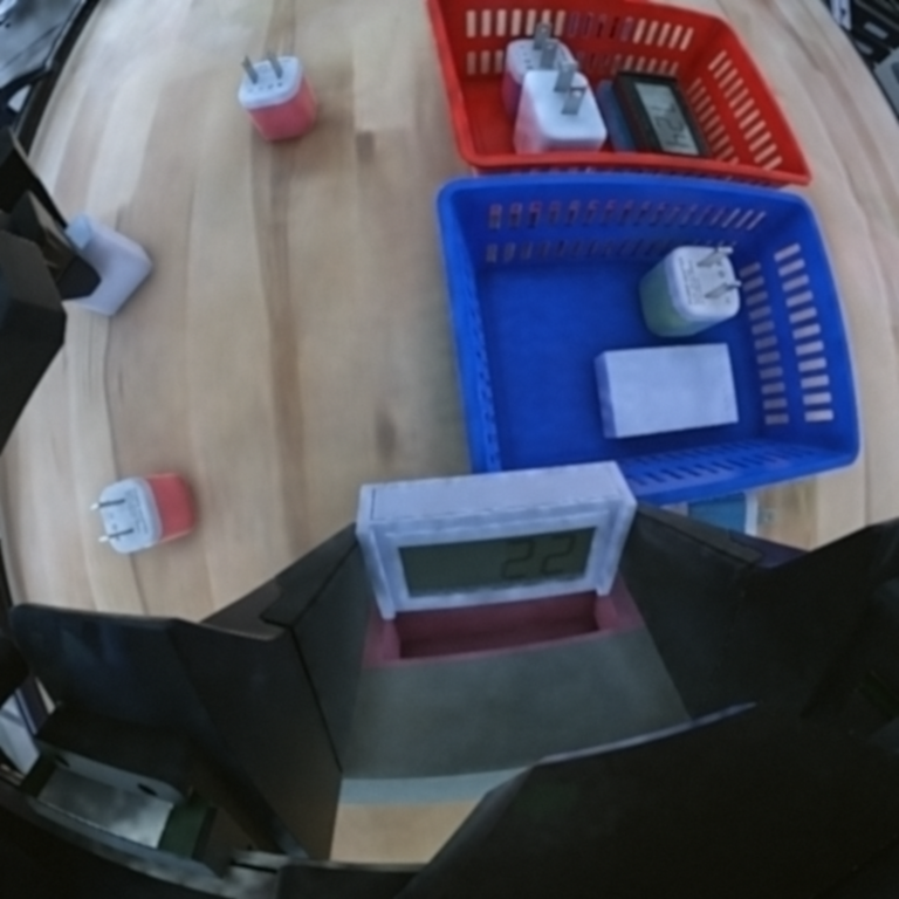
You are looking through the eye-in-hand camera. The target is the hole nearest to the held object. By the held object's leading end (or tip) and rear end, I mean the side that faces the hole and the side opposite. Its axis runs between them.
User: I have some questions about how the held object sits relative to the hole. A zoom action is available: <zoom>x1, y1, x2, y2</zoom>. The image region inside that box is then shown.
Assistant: <zoom>320, 380, 740, 800</zoom>
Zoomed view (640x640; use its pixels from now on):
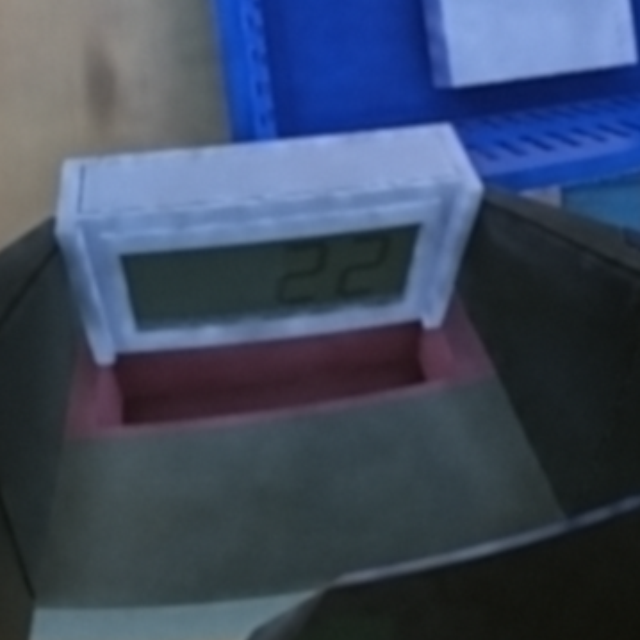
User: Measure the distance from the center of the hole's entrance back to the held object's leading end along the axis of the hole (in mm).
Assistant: 9.8 mm
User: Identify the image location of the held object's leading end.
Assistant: (267, 315)
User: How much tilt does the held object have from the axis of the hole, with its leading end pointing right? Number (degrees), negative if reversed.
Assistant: -4
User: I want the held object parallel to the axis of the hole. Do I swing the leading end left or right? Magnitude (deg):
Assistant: right, 4 deg
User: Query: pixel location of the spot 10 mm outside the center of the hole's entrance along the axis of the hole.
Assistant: (270, 328)
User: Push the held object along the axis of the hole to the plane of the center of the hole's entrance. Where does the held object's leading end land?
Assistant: (270, 349)
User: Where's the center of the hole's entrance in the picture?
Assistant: (273, 362)
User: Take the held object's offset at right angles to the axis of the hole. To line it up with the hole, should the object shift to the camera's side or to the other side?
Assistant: the camera's side
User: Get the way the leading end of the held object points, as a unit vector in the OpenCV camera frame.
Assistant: [0.06, 0.79, 0.60]
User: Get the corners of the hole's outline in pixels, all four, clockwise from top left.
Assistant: (100, 340), (428, 293), (459, 375), (96, 427)
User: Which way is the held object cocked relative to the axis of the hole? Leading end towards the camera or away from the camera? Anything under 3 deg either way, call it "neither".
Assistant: away
